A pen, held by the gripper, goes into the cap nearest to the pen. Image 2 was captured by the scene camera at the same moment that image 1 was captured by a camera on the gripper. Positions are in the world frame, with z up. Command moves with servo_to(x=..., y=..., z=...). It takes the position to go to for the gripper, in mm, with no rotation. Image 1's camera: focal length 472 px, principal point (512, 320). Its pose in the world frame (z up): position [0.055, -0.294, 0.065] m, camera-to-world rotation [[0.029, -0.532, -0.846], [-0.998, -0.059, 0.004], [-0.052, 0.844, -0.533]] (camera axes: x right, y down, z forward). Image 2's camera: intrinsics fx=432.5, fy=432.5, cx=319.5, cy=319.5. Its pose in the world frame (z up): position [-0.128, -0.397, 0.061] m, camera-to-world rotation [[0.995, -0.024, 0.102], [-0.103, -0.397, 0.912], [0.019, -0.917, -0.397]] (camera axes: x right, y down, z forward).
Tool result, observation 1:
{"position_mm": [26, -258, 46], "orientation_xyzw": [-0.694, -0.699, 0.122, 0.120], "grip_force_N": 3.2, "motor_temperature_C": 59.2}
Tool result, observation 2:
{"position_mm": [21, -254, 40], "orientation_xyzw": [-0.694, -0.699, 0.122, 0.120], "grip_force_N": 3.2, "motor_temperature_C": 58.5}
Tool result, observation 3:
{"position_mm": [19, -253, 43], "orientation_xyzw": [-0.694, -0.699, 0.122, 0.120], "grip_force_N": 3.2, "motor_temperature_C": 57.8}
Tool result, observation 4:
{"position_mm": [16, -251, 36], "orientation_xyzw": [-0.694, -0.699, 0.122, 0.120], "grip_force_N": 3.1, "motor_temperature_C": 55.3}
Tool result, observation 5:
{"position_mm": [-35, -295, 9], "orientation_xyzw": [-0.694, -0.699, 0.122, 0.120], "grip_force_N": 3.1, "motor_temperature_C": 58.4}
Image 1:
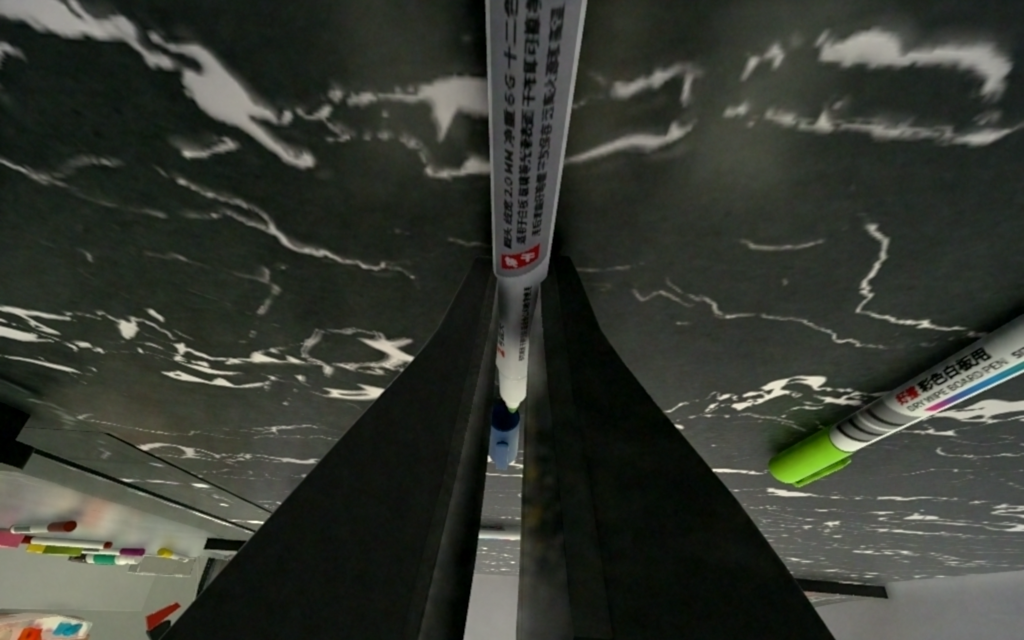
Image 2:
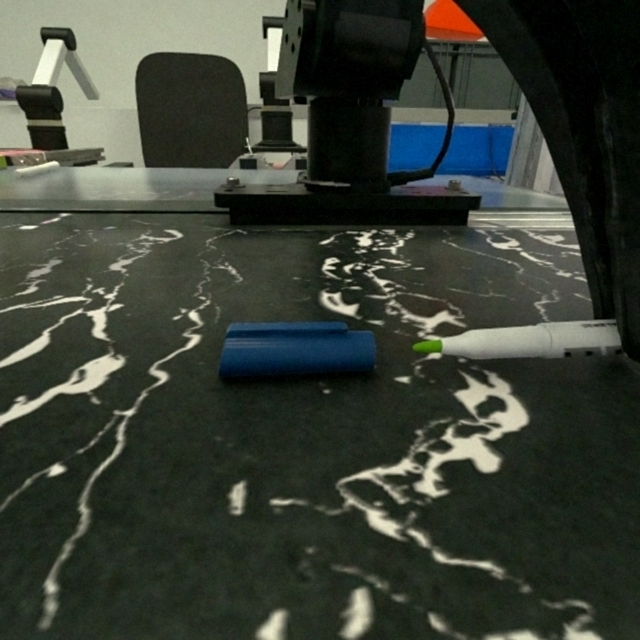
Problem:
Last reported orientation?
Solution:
[-0.694, -0.699, 0.122, 0.120]
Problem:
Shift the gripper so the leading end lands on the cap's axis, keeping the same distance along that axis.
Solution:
servo_to(x=-35, y=-292, z=7)
